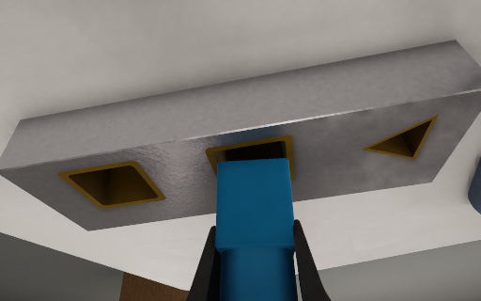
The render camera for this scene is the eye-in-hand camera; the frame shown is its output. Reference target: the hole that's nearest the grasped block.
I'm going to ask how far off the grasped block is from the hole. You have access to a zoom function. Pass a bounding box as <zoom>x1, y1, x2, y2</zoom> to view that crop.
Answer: <zoom>80, 41, 340, 301</zoom>
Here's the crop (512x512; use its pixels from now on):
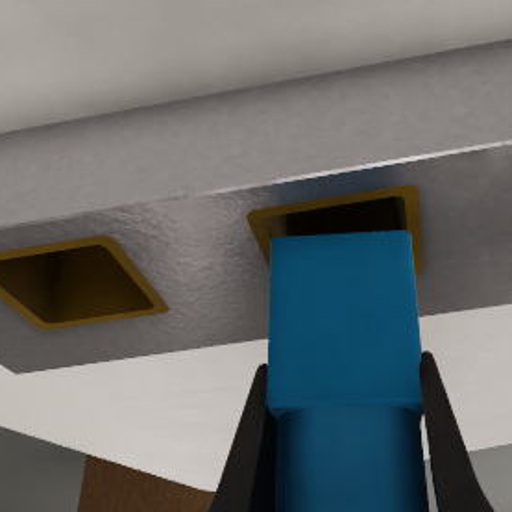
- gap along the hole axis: 0.0057 m
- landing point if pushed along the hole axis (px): (341, 247)
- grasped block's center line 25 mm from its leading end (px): (347, 362)
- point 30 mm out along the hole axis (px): (354, 355)
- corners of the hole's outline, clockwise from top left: (261, 217), (404, 194), (410, 270), (290, 288)
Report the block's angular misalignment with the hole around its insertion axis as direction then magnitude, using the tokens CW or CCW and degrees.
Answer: CW 4
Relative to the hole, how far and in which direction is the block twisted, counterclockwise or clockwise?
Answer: It's twisted 4° clockwise.
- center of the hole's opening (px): (341, 246)
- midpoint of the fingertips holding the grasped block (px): (351, 372)
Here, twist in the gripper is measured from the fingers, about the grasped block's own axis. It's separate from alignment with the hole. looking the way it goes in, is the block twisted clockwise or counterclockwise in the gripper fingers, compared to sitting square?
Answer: clockwise
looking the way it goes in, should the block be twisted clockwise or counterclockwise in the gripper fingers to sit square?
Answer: counterclockwise
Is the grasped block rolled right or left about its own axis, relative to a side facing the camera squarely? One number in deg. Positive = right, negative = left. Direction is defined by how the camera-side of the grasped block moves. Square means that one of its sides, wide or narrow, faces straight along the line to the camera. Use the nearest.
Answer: -2
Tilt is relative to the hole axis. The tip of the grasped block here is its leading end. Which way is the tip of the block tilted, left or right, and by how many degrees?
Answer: Right, 4 degrees
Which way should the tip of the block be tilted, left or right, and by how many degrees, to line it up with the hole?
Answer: Left, 4 degrees
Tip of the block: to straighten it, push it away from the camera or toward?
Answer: Away
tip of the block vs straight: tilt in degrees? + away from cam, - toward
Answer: -4°
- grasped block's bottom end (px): (343, 265)
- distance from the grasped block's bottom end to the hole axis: 0.0005 m
